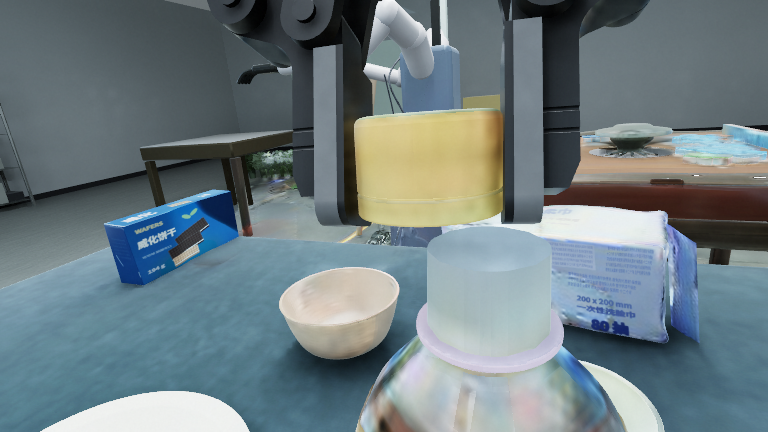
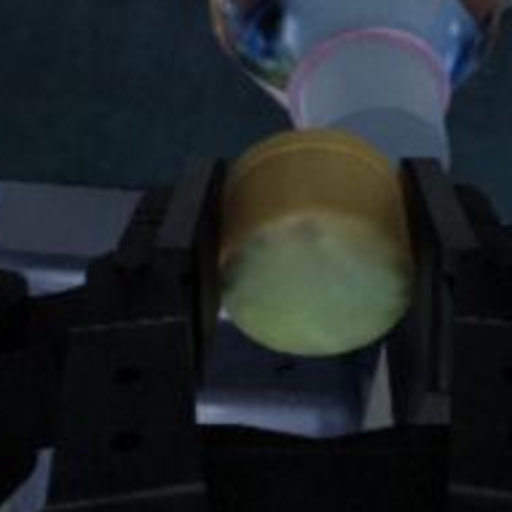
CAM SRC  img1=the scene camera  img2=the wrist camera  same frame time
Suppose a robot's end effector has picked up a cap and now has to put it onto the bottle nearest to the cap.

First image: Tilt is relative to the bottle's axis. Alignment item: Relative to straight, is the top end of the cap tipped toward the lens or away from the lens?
The top end is tipped 4° away from the lens.

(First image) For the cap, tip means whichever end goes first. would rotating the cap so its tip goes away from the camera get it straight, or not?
yes

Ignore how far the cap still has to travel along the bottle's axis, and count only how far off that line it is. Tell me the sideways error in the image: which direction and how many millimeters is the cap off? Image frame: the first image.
Left, 12.6 mm

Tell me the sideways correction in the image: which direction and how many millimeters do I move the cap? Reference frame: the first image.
Right, 12.6 mm

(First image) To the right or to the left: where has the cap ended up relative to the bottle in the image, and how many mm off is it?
To the left, 12.6 mm
